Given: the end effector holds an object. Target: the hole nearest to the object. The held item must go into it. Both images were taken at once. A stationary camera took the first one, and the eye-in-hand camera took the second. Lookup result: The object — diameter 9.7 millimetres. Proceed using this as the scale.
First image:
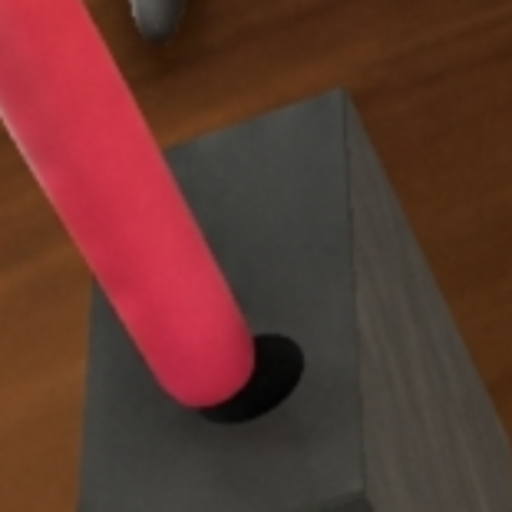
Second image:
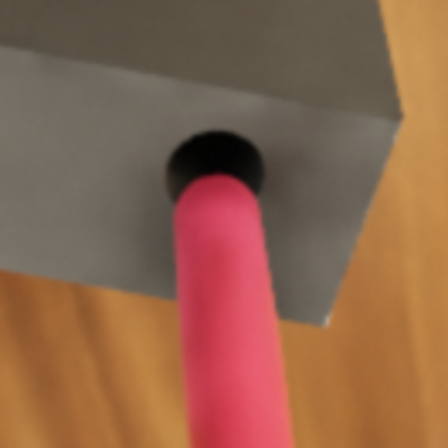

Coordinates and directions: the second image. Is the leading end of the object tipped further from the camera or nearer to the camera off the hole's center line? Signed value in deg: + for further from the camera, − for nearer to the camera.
1.0
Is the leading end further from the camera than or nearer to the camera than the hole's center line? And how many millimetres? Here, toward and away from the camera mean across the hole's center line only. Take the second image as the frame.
2.4 mm further
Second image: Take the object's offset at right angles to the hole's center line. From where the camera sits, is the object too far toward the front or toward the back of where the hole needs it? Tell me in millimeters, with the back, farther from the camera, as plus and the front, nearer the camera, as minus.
+2.4 mm
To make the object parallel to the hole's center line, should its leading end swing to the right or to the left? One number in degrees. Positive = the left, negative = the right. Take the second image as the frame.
-0.5
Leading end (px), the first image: [217, 381]
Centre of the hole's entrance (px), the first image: [248, 378]
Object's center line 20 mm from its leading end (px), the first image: [123, 210]
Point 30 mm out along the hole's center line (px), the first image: [99, 115]
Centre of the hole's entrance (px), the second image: [214, 175]
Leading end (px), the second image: [214, 201]
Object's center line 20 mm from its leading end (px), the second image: [225, 305]
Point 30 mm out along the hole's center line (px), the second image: [229, 339]
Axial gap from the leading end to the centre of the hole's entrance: 1.3 mm
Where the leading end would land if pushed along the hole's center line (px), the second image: [214, 195]
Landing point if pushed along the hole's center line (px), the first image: [223, 391]
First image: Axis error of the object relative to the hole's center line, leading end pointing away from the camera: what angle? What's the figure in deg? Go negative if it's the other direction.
0.4
